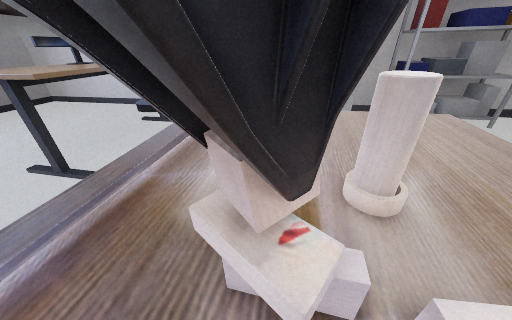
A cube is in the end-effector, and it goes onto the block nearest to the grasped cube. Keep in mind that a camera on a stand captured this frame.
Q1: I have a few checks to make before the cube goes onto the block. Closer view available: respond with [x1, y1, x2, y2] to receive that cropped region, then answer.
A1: [130, 40, 410, 320]
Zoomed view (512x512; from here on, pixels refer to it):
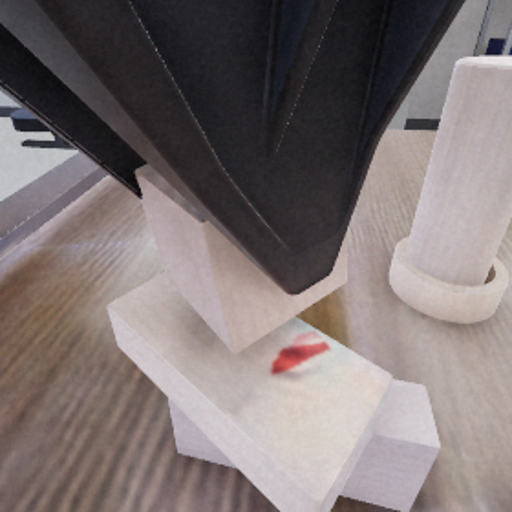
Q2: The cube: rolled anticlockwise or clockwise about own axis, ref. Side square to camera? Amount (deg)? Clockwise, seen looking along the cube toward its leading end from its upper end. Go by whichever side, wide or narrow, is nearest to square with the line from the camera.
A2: 29 degrees anticlockwise
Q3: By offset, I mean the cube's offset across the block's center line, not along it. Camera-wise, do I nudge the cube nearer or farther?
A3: nearer
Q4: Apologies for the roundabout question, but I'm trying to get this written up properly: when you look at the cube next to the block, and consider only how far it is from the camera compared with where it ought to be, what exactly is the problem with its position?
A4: It's too far from the camera
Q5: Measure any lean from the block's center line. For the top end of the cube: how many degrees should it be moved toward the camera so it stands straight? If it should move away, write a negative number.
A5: -3°
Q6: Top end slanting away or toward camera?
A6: toward
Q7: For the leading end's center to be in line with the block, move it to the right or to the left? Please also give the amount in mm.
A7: 4 mm left
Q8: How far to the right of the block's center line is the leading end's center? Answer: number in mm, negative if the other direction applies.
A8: 4
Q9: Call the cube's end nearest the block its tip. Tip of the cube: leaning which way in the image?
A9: Right
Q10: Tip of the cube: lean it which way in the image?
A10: Left
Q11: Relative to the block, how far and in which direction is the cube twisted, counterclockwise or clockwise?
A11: It's twisted 12° clockwise.
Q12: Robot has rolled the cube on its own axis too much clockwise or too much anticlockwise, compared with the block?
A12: clockwise
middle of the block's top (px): x=234, y=336
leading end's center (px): x=251, y=280
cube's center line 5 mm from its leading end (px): x=248, y=263
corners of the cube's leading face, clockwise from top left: x=167, y=279, x=260, y=227, x=348, y=282, x=238, y=361
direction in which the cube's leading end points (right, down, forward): [0.18, 0.83, 0.54]
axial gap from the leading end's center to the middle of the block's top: 9 mm
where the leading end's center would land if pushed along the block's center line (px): x=251, y=308
